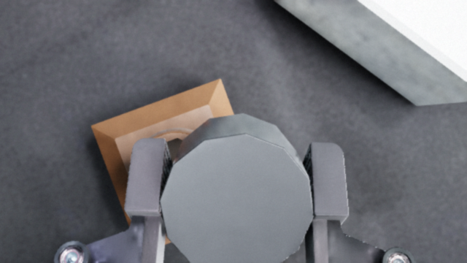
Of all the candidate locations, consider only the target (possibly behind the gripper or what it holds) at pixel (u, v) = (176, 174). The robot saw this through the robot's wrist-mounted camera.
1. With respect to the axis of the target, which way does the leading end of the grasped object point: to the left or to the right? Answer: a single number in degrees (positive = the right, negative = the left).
4
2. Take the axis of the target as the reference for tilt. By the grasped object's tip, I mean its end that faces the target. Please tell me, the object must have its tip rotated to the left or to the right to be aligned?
To the left.
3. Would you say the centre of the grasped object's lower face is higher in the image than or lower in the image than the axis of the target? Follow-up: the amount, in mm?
0.0 mm
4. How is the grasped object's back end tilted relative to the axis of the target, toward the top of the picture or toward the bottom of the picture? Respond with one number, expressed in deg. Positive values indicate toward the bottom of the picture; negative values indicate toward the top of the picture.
13
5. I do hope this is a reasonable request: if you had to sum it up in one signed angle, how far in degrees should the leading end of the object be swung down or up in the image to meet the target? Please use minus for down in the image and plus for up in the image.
-13°
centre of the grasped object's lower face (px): [236, 176]
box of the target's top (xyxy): [132, 130, 219, 217]
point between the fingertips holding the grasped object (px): [236, 166]
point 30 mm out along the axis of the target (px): [168, 189]
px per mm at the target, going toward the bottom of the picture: 3.5
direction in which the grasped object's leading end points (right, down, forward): [0.00, -0.24, 0.97]
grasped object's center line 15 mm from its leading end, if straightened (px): [240, 183]
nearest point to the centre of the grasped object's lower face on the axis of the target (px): [174, 176]
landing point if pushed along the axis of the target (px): [234, 173]
